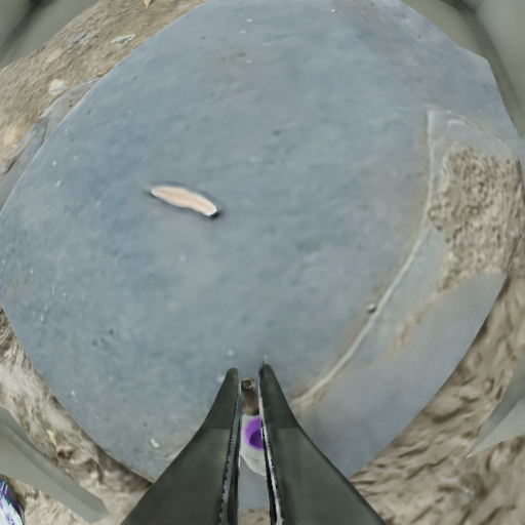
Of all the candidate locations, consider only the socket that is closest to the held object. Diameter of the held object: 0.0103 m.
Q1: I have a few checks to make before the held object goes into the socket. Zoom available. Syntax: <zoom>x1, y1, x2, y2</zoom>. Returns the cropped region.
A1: <zoom>200, 350, 310, 460</zoom>
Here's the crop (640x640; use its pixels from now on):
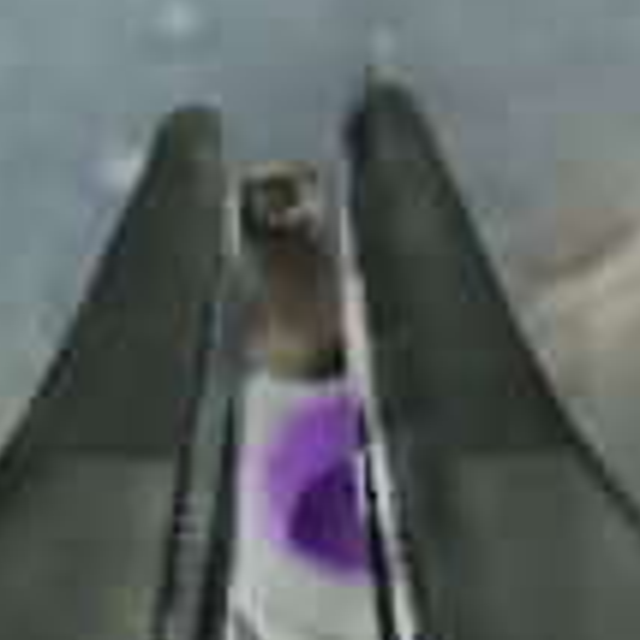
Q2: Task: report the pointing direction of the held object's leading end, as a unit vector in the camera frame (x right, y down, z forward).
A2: [0.10, 0.84, 0.53]
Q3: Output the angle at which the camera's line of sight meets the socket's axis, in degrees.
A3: 22
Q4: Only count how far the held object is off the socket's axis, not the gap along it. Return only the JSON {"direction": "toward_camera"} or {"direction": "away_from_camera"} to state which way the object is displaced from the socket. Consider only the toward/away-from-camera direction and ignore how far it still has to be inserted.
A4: {"direction": "away_from_camera"}
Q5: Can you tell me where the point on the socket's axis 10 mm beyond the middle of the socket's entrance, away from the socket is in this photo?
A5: (349, 435)
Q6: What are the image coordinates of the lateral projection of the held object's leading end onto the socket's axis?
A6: (346, 426)
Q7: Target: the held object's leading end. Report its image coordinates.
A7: (317, 336)
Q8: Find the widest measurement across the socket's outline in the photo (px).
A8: 199
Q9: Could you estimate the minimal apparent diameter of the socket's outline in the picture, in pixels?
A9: 171
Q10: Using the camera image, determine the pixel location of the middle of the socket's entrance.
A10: (363, 481)
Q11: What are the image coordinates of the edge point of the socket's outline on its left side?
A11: (267, 506)
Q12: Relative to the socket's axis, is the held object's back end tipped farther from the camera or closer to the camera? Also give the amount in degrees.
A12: 0 degrees
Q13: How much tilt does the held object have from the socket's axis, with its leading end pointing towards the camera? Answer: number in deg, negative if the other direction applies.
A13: 0
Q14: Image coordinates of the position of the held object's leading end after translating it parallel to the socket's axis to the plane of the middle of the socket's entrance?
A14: (336, 397)
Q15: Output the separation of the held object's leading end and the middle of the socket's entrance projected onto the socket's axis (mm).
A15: 12
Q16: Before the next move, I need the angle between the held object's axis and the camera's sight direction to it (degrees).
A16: 28
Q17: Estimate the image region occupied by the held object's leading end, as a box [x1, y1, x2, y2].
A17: [252, 282, 383, 392]
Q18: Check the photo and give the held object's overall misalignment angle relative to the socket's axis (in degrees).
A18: 0
